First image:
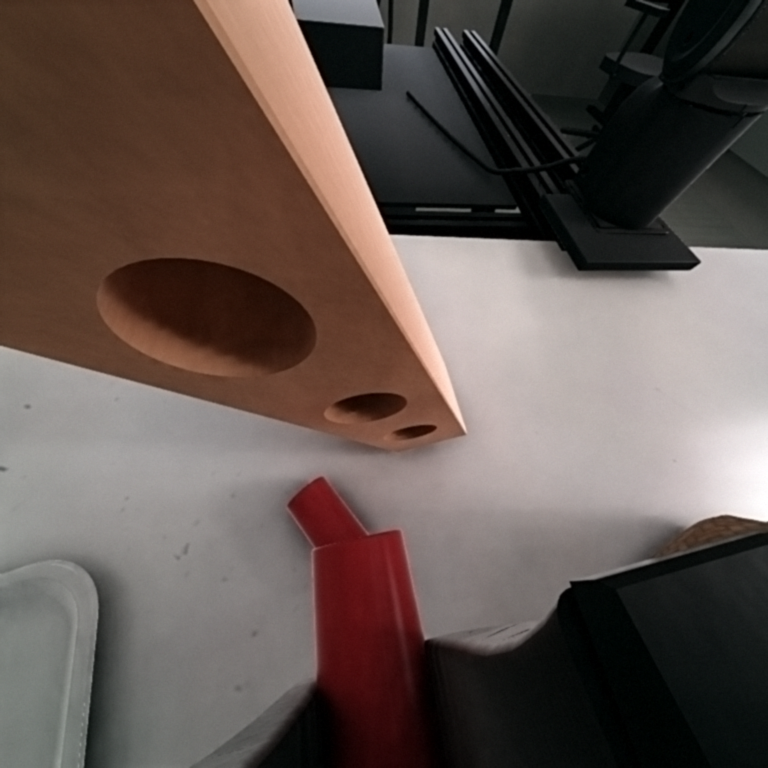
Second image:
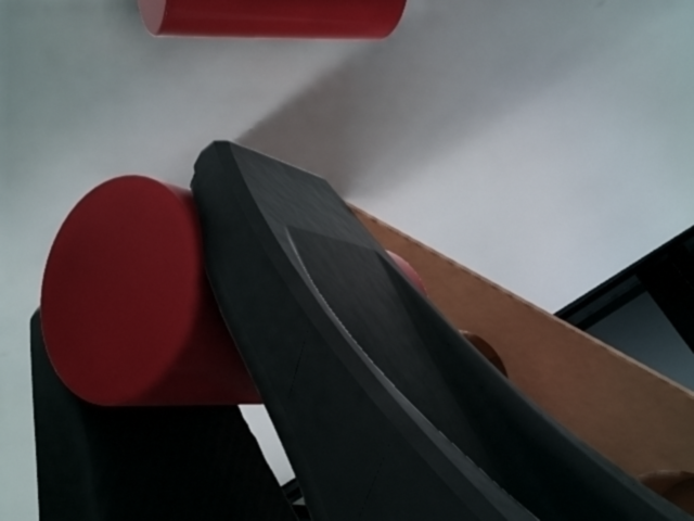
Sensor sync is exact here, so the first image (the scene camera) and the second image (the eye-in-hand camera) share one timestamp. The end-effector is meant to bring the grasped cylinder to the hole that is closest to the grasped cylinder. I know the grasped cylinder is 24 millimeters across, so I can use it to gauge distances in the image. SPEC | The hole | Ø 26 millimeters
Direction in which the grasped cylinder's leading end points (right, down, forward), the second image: [0.55, 0.15, 0.82]
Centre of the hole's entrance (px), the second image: (446, 397)
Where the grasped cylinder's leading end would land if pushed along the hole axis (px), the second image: (466, 357)
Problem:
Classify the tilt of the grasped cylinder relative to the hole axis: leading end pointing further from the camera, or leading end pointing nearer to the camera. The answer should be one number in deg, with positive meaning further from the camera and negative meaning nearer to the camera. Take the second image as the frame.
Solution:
4
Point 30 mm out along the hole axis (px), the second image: (355, 376)
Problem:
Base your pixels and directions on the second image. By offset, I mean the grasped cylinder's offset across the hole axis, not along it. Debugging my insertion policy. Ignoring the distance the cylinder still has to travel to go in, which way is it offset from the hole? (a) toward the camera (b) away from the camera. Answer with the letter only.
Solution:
a
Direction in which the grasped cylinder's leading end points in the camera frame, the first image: [-0.20, -0.83, 0.52]
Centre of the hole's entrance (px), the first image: (366, 410)
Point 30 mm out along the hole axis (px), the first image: (383, 516)
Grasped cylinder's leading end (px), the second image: (363, 324)
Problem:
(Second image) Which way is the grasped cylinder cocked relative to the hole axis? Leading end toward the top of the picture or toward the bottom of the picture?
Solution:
Up
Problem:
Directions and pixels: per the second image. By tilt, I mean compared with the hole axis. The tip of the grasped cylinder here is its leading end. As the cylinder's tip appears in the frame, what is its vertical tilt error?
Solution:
Tip tilted up
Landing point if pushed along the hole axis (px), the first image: (344, 417)
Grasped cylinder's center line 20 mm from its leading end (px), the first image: (370, 641)
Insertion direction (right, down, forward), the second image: [0.58, 0.25, 0.77]
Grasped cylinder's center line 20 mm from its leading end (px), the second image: (284, 312)
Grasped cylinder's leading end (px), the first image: (358, 538)
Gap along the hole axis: 34.1 mm
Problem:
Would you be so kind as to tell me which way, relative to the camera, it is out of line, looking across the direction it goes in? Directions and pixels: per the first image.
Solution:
Away from the camera
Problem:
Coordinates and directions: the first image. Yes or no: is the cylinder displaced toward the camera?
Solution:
No
